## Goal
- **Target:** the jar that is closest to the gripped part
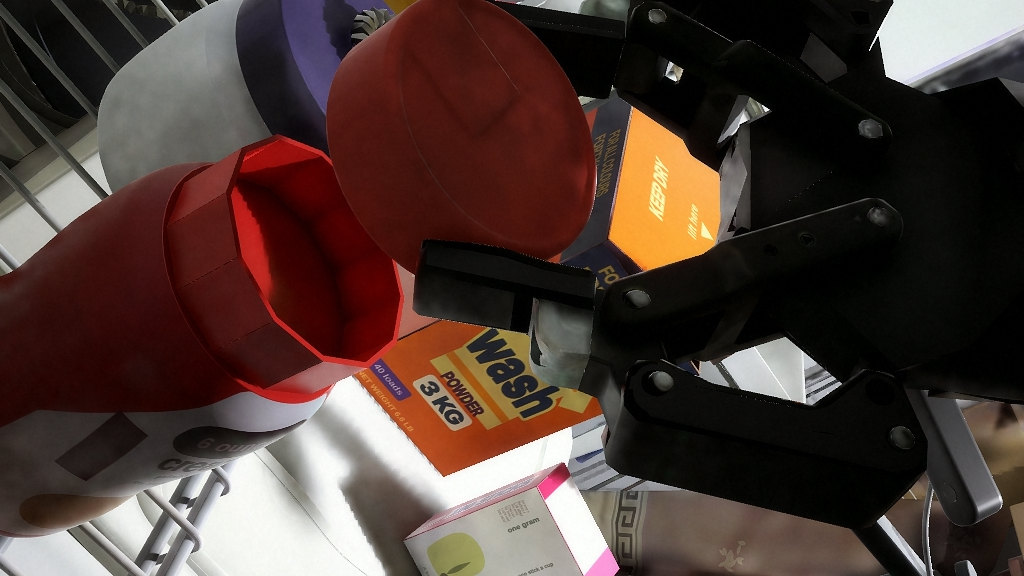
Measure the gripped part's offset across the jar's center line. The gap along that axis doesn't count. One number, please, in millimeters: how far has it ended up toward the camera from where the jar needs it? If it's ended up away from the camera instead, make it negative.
-18.5 mm
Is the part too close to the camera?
No.
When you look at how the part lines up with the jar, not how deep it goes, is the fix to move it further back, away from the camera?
No
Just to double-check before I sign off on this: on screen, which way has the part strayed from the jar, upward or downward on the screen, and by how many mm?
Upward, 5.2 mm
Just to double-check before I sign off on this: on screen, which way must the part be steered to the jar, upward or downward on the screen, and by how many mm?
Downward, 5.2 mm
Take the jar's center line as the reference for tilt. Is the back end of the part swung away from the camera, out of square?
No
